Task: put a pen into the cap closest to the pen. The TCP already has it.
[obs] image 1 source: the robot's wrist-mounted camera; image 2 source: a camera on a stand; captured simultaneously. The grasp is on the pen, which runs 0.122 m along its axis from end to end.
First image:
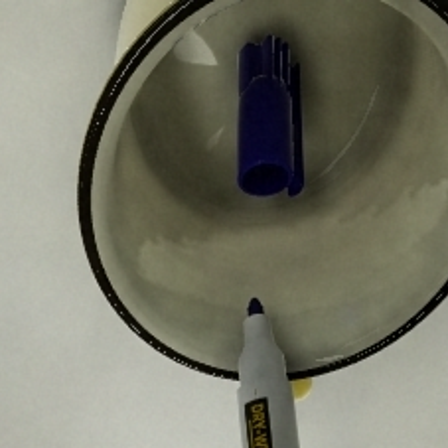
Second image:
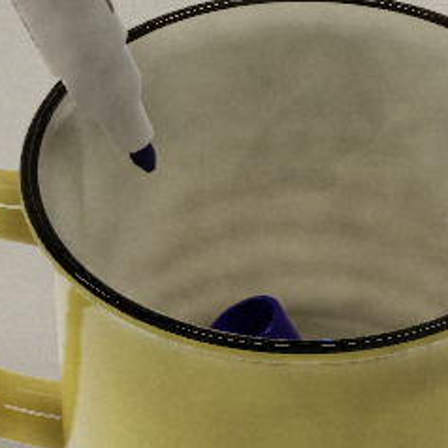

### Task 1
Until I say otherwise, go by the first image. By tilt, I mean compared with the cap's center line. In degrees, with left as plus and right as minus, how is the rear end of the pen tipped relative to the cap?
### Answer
-5°
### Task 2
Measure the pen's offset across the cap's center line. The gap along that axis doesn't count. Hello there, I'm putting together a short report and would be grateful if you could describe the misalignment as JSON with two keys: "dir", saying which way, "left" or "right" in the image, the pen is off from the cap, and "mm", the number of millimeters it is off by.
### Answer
{"dir": "left", "mm": 3}
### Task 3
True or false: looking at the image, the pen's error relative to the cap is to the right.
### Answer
False
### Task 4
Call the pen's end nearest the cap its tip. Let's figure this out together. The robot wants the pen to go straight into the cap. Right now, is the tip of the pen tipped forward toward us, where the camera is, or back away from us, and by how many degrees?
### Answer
Back away from us, 8 degrees.
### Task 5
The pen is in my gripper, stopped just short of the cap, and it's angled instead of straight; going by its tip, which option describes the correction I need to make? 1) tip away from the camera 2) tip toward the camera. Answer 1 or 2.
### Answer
2
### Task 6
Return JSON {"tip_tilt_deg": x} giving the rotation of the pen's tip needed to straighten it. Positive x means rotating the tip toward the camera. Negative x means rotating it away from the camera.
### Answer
{"tip_tilt_deg": 8}
